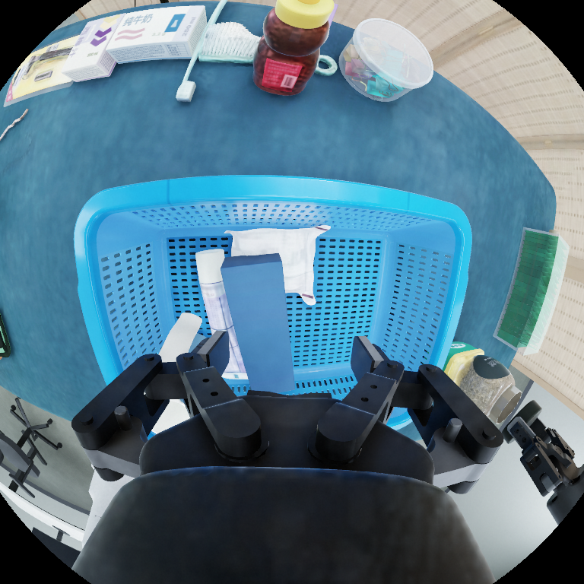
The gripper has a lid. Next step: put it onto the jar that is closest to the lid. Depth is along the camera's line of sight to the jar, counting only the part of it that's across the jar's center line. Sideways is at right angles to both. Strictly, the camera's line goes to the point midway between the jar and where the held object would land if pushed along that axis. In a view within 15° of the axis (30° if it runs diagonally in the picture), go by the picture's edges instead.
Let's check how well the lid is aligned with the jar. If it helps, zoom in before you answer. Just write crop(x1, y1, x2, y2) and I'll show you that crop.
crop(460, 350, 560, 450)
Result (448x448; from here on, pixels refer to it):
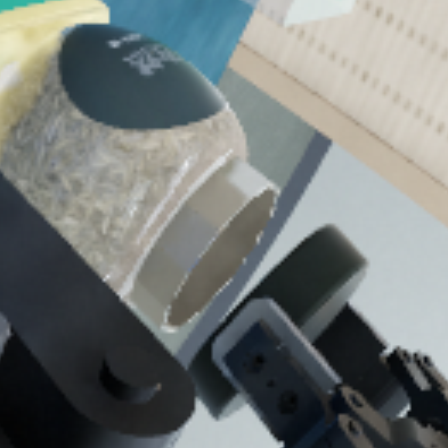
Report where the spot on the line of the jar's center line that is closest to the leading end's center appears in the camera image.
[267, 298]
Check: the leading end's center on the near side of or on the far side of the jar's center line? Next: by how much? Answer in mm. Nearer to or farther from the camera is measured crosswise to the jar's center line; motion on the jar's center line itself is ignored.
Can't tell exactly from this view: somewhere between 16.0 mm to the near side and 5.0 mm to the far side. A closer look or another angle would help.
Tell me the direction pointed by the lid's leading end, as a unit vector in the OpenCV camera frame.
[-0.14, -0.42, 0.90]
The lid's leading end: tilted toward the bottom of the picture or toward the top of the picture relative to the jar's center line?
Up
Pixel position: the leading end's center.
[259, 302]
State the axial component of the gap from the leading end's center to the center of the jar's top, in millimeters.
21.0
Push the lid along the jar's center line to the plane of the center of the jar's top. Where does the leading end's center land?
[215, 263]
